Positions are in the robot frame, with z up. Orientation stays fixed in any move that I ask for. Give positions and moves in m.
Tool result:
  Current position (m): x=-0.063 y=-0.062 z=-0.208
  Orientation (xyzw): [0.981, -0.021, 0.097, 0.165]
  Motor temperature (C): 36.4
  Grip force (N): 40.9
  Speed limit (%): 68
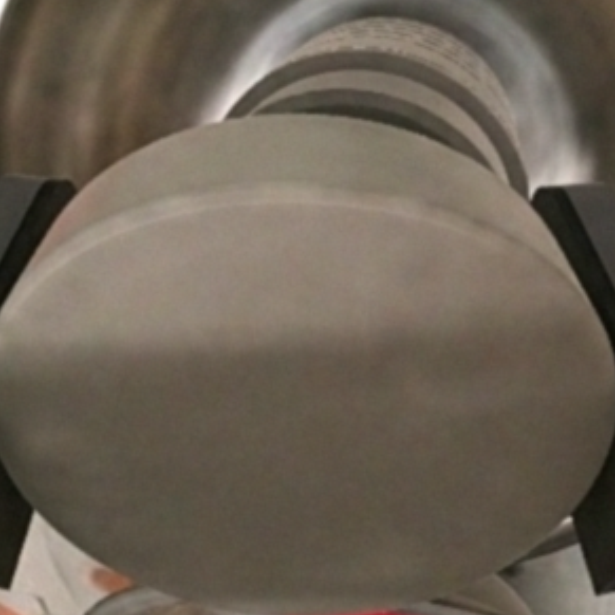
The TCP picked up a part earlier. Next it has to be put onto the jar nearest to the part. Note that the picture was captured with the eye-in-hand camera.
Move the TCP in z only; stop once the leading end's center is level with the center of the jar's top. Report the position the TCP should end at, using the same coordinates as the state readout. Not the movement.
x=-0.063 y=-0.062 z=-0.237
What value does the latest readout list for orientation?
[0.981, -0.021, 0.097, 0.165]
